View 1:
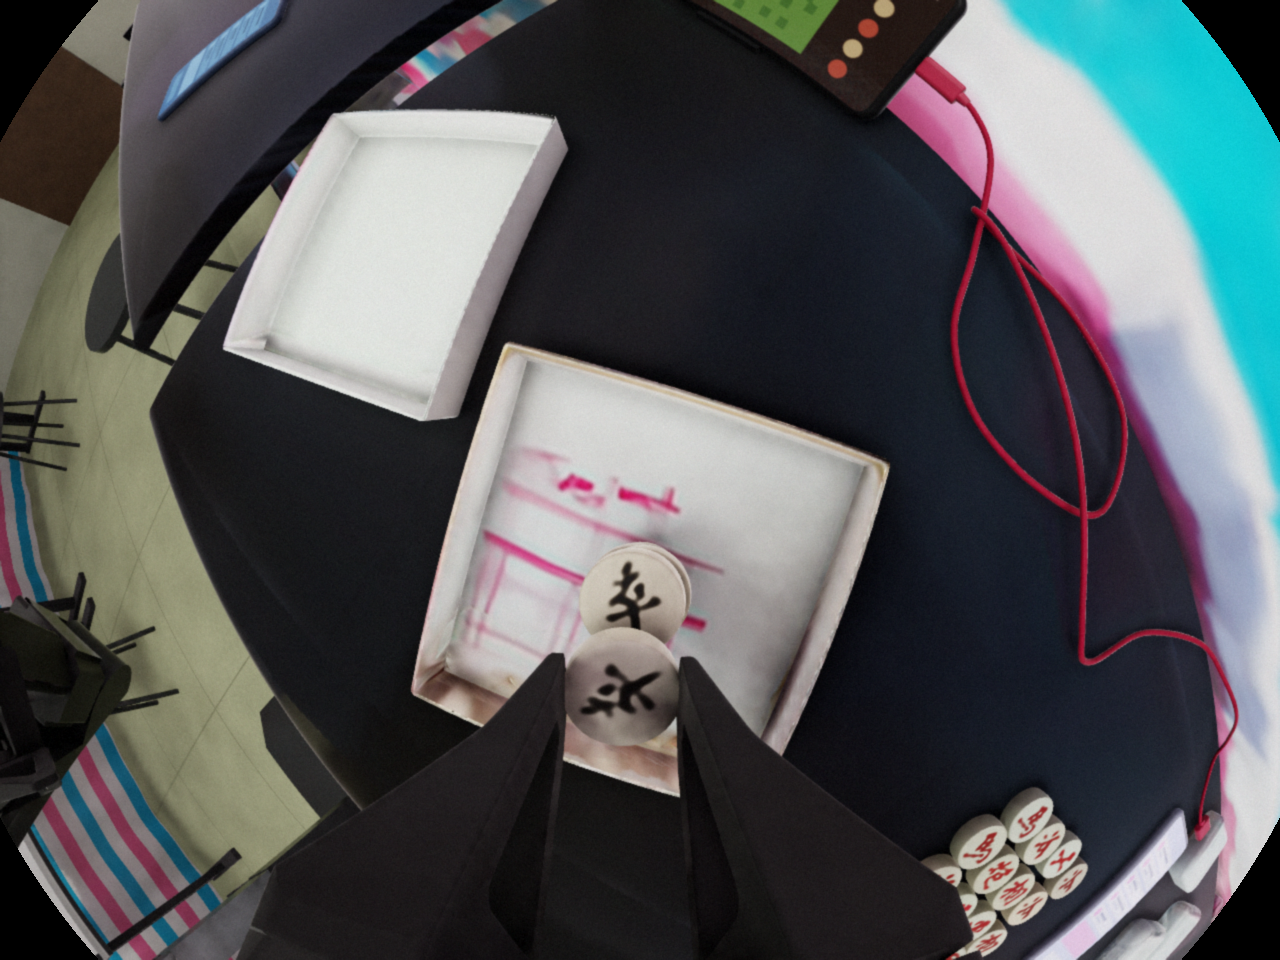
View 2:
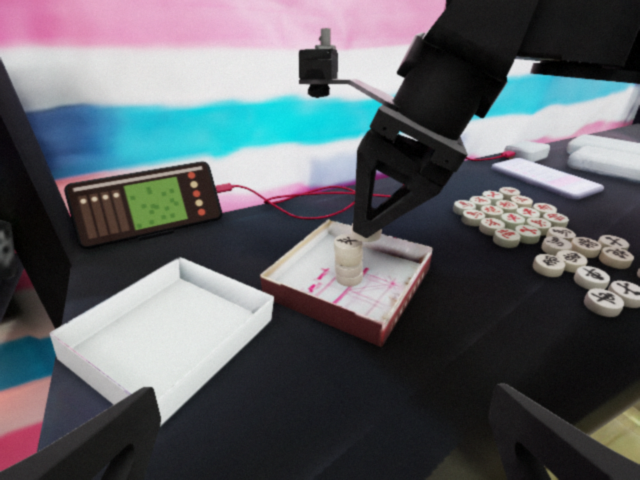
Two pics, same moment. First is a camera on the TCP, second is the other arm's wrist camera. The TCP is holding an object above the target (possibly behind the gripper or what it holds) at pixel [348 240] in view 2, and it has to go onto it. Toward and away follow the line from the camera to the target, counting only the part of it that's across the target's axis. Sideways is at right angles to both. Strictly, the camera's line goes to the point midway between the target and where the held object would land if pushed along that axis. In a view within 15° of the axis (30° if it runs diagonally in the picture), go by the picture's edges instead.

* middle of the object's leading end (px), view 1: [622, 678]
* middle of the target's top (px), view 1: [630, 605]
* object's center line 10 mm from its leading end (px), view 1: [621, 695]
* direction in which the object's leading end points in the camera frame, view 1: [-0.01, 0.00, 1.00]
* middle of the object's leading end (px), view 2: [365, 235]
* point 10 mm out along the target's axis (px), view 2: [348, 231]
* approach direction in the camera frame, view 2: [0.02, 0.85, 0.53]
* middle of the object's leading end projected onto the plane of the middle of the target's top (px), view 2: [365, 243]
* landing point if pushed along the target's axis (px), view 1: [626, 667]
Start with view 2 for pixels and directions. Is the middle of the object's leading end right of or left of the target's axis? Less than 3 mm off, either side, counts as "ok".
right
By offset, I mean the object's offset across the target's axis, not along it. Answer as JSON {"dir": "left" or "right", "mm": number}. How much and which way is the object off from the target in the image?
{"dir": "right", "mm": 16}
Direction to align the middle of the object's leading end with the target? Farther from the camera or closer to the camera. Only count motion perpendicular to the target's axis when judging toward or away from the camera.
farther
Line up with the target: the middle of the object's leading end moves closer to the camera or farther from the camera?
farther
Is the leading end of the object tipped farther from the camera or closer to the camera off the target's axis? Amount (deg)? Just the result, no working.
6 degrees closer
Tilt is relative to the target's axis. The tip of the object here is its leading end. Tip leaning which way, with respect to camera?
Toward the camera.
